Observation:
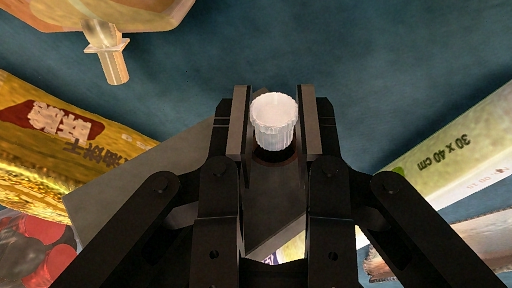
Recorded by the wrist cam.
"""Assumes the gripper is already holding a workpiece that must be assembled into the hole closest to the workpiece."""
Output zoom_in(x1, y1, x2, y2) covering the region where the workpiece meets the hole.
zoom_in(220, 90, 340, 210)
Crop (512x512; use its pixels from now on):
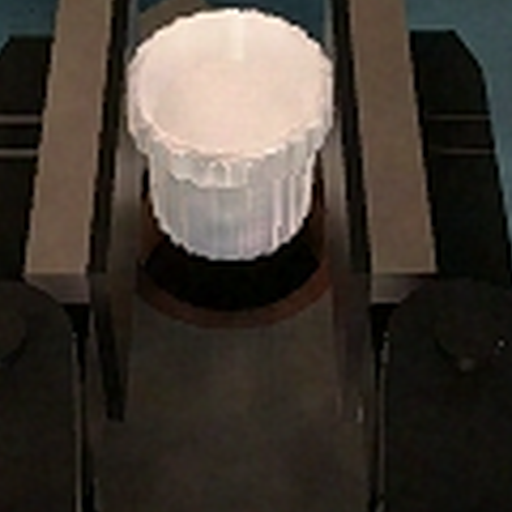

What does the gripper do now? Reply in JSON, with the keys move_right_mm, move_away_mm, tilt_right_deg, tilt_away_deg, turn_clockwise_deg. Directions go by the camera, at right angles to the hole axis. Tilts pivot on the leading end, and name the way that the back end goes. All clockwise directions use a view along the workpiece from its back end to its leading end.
{"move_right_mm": -0.1, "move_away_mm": 4.9, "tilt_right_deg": 0, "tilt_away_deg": 0, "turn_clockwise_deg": 0}
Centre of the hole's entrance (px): [230, 230]
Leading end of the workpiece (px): [231, 200]
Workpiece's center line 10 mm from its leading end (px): [229, 134]
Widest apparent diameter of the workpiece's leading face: 159 px
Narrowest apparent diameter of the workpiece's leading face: 124 px
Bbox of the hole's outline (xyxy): [132, 155, 328, 311]
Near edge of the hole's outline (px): [231, 311]

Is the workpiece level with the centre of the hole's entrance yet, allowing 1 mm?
No
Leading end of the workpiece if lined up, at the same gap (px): [229, 163]
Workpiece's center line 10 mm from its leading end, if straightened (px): [230, 135]
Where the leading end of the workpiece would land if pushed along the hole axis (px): [232, 267]
